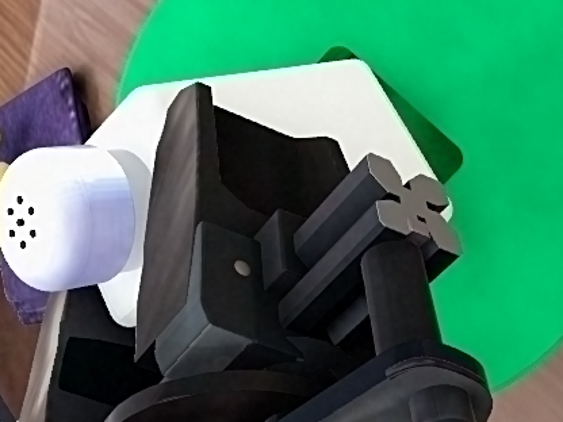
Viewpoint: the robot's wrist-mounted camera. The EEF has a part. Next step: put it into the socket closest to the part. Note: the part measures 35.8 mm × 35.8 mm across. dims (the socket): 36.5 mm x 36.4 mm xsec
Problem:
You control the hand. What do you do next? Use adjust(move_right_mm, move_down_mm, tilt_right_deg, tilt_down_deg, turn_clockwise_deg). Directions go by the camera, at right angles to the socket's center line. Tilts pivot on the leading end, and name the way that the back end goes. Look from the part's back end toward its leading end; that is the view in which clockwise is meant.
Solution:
adjust(-5.6, -2.3, 25, 0, -11)
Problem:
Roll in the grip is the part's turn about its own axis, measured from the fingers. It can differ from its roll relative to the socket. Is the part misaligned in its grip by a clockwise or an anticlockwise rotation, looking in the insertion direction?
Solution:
Clockwise
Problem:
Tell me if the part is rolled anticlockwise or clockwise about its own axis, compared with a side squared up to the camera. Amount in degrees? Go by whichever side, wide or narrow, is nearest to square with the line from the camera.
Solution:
Anticlockwise, 27 degrees
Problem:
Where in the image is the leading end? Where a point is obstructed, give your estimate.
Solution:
(351, 181)
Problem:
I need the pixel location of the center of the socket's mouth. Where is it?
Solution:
(344, 160)
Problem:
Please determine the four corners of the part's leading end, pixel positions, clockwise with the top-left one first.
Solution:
(260, 155), (367, 55), (463, 212), (337, 302)
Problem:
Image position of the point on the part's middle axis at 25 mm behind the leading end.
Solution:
(263, 192)
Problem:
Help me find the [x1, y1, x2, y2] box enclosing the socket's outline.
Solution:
[230, 39, 470, 280]
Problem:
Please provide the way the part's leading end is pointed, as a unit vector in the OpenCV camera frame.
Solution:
[0.75, -0.04, 0.66]
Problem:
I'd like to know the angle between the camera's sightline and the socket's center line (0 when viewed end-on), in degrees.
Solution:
15 degrees
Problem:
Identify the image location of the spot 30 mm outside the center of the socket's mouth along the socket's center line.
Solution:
(305, 175)
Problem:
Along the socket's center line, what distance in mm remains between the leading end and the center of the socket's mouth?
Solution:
Unclear from nearly end-on: probably 1 to 23 mm. A look from the side would settle it.
